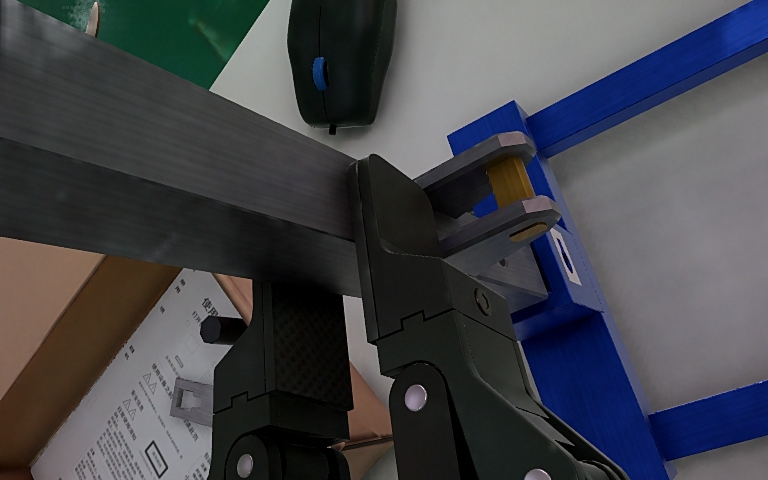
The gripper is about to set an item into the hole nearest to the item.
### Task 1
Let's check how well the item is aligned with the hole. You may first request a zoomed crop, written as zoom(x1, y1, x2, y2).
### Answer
zoom(410, 170, 590, 350)
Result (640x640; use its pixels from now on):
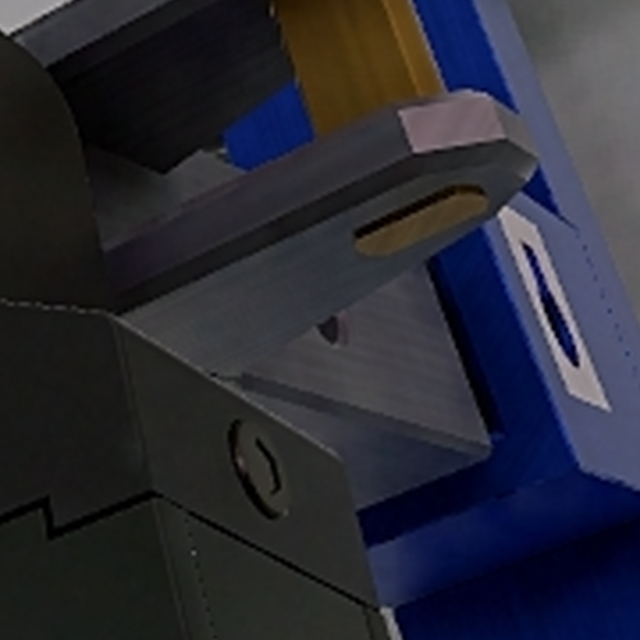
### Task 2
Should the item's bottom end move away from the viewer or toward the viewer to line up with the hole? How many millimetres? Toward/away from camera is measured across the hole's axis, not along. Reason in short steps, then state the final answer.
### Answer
Leading end at (357, 392), hole at (350, 367)
Gap along the axis ≈ 4.5 mm
Pushed straight in, it lands at (374, 398)
Its miss has a component of 33.5 px toward the viewer
Scale that way ≈ 10.54 px/mm
Offset = 33.5 / 10.54 = 3.2 mm
=> away, 3.2 mm
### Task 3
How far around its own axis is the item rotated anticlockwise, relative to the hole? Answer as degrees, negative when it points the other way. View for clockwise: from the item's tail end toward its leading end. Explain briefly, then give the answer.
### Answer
Across its leading end, its midline runs from (322, 290) to (394, 497)
Matched to the hole, that would run from (321, 290) to (395, 497)
So it's rolled about 0°
=> 0
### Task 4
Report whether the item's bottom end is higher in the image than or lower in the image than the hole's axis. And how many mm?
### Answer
lower, 1.9 mm
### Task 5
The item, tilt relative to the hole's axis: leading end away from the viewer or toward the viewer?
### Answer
toward
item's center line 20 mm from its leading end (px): (262, 362)
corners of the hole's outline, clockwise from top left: (211, 306), (416, 215), (500, 433), (284, 517)
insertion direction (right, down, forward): [0.50, 0.17, 0.85]
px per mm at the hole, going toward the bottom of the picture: 10.9
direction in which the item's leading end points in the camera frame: [0.55, 0.17, 0.82]
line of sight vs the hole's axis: 20°
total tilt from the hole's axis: 4°
